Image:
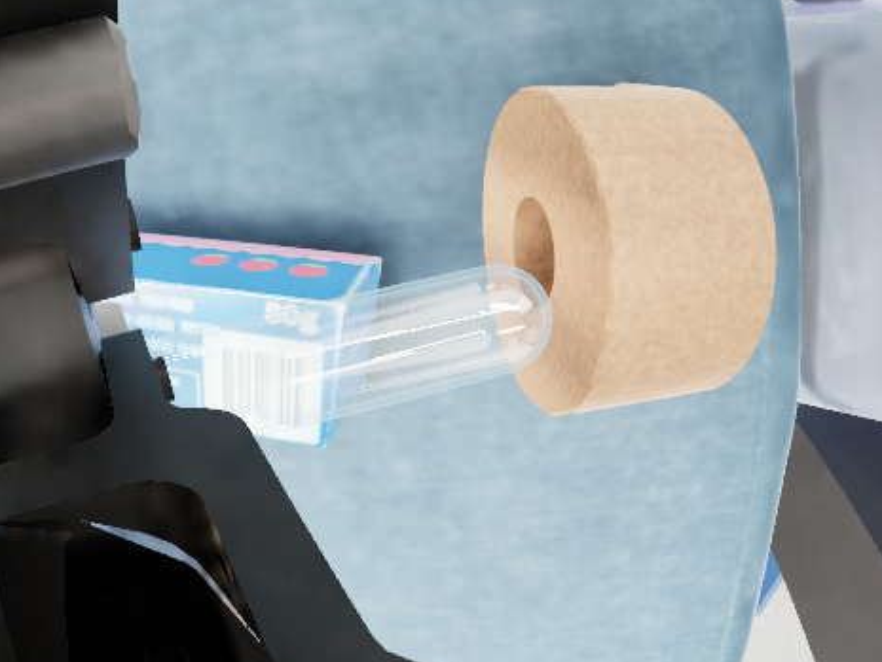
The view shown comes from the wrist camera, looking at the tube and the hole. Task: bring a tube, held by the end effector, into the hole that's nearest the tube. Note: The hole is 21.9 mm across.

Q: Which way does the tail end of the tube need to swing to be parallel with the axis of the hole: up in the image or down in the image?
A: Up
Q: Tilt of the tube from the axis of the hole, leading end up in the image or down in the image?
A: Up
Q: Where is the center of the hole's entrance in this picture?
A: (532, 252)
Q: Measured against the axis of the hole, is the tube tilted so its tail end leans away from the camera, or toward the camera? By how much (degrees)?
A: Toward, 7°
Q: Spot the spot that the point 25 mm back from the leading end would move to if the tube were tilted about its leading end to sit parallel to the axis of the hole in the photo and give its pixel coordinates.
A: (415, 321)
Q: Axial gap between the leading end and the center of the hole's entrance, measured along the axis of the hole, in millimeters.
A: 1.1 mm
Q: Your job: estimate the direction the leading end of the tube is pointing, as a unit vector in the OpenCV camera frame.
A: [0.97, -0.21, 0.13]
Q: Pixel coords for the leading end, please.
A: (544, 307)
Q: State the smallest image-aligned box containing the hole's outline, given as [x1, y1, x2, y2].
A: [513, 196, 554, 307]
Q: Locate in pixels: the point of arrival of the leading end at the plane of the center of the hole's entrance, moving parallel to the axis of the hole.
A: (549, 307)
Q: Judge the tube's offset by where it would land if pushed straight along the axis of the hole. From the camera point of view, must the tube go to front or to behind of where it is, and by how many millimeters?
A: To behind, 6.2 mm
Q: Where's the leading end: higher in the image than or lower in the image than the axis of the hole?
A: Lower
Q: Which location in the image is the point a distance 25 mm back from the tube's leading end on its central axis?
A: (422, 337)
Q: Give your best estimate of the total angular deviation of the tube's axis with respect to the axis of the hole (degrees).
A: 9°
